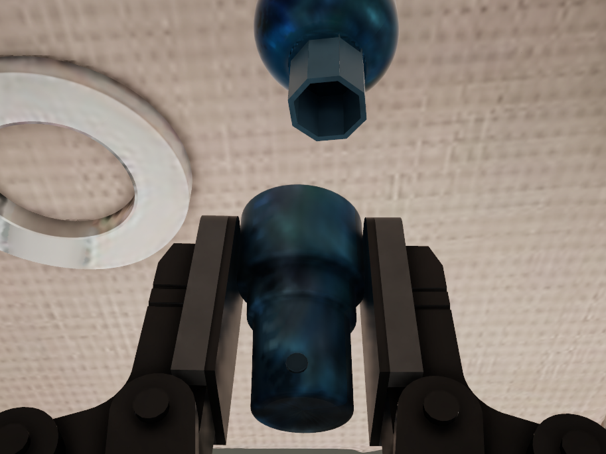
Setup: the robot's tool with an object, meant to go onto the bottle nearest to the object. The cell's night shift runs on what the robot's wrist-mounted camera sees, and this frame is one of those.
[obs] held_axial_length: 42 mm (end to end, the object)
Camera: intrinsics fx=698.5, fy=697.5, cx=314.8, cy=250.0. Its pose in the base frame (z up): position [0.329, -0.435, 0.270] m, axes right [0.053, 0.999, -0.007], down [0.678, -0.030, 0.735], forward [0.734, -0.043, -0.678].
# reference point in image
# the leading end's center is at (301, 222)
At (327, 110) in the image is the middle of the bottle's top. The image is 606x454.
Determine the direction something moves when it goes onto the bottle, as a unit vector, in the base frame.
[0.00, 0.00, -1.00]
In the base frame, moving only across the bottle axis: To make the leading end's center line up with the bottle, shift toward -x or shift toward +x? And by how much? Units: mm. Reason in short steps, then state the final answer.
Move to the right ≈ 5.4 mm, along [0.06, 1.00, 0.00]
Move away from the viewer ≈ -2.9 mm, along [1.00, -0.06, 0.00]
x: 5.4 × 0.06 + -2.9 × 1.0 = -2.6 mm
Answer: 2.6 mm -x
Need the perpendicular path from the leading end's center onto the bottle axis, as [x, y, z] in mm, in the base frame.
[-2.6, 5.6, 0.0]
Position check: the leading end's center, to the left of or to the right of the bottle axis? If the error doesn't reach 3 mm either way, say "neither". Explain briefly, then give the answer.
Leading end at (301, 222), bottle at (327, 110)
Gap along the axis ≈ 34.0 mm
Pushed straight on, it lands at (304, 120)
Its miss has a component of 23.0 px to the left
Scale that way ≈ 4.26 px/mm
Offset = 23.0 / 4.26 = 5.4 mm
Answer: left
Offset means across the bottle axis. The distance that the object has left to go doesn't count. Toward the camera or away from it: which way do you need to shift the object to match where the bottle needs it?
Toward
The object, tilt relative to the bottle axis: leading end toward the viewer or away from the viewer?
toward
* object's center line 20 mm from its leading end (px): (299, 304)
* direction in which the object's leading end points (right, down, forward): [0.01, -0.79, 0.61]
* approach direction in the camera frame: [0.01, -0.73, 0.68]
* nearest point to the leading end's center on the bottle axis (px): (328, 212)
